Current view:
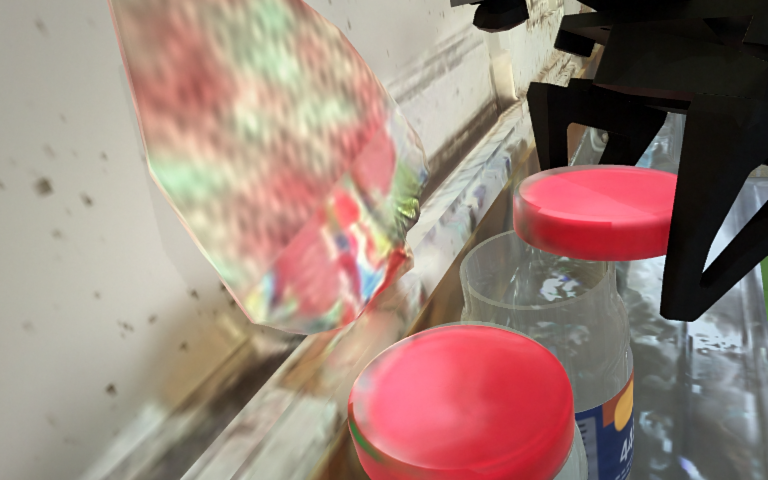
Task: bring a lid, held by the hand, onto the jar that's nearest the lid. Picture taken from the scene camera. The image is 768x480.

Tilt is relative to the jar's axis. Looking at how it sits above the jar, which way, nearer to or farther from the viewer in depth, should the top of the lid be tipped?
Toward the viewer

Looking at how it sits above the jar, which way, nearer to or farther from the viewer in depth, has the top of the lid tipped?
Away from the viewer

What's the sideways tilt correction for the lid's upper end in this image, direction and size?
Left, 5°

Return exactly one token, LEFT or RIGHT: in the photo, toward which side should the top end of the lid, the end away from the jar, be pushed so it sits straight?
LEFT

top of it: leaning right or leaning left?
right

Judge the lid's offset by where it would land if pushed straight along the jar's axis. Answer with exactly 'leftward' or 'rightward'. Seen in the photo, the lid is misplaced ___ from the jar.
rightward

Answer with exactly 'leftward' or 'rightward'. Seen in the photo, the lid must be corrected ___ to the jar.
leftward
